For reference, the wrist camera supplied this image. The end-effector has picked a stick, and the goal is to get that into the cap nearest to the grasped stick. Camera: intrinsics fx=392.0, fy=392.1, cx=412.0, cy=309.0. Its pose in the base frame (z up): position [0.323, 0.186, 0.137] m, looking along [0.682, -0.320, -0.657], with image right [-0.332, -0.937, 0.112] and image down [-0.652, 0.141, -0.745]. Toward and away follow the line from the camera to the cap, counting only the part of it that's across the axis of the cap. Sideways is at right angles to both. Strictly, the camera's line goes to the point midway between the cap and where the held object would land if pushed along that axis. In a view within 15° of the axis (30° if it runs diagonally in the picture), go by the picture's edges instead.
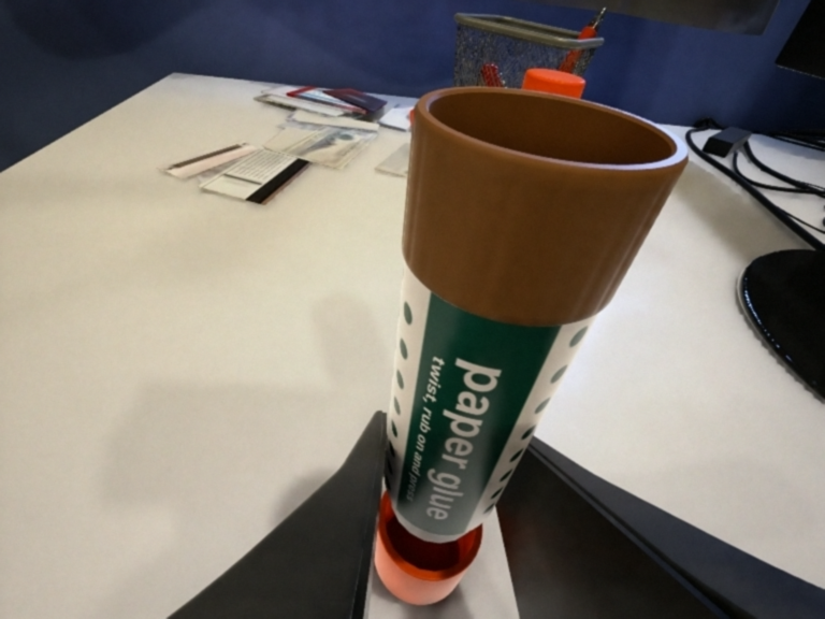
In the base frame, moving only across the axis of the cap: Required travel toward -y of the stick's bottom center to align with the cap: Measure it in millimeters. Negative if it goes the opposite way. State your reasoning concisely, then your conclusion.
Move to the right ≈ 1.0 mm, along [-0.66, -0.75, 0.00]
Move further from the camera ≈ -1.9 mm, along [0.75, -0.66, 0.00]
y: 1.0 × -0.75 + -1.9 × -0.66 = 0.5 mm
Answer: -0.5

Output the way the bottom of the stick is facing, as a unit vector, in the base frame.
[-0.02, -0.01, -1.00]

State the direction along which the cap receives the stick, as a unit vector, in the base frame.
[0.00, 0.00, -1.00]

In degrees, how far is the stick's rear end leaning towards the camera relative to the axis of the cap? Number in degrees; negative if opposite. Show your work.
If it were straight, the stick would be seen about 25° from end-on
It's seen about 26° from end-on
Its rear end leans 26 - 25 = 1° further from the camera, so its bottom points nearer to the camera
Answer: -1

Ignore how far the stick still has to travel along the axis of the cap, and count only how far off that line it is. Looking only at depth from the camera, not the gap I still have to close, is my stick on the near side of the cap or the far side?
It's on the far side.

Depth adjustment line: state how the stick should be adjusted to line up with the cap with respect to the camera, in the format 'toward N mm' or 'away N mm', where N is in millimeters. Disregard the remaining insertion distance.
toward 1.9 mm

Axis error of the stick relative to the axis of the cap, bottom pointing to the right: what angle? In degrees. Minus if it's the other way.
1
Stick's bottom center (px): [435, 492]
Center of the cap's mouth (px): [430, 517]
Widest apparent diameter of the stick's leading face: 96 px
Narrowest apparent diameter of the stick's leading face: 87 px
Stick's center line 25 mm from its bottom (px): [451, 439]
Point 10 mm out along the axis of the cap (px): [436, 502]
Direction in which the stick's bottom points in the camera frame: [-0.10, 0.75, 0.65]

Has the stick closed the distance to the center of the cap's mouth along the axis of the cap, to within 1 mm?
No
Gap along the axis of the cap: 10.8 mm
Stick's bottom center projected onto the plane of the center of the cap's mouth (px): [429, 509]
